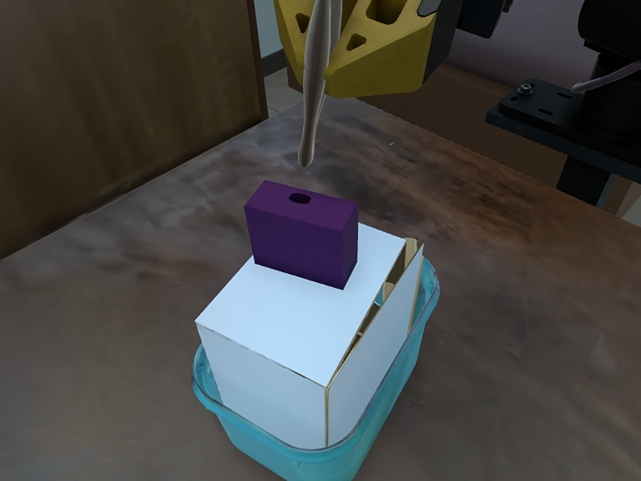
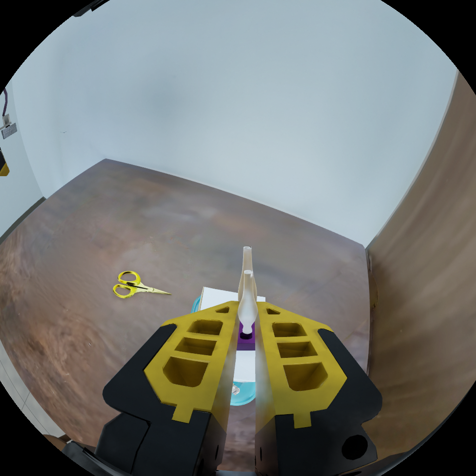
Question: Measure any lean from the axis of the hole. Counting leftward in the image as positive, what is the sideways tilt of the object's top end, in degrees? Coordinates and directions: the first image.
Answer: -10°
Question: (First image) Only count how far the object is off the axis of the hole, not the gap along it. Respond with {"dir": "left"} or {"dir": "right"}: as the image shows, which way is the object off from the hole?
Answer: {"dir": "right"}
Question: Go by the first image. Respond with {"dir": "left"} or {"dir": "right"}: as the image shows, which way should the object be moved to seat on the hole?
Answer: {"dir": "left"}
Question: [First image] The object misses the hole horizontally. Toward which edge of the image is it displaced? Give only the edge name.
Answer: right
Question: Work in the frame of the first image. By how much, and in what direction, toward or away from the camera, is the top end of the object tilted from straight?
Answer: 5° toward the camera
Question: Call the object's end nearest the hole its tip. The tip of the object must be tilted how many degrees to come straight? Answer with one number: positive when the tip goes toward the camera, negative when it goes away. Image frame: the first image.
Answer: +5°
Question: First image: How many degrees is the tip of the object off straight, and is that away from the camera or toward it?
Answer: 5°, away from the camera
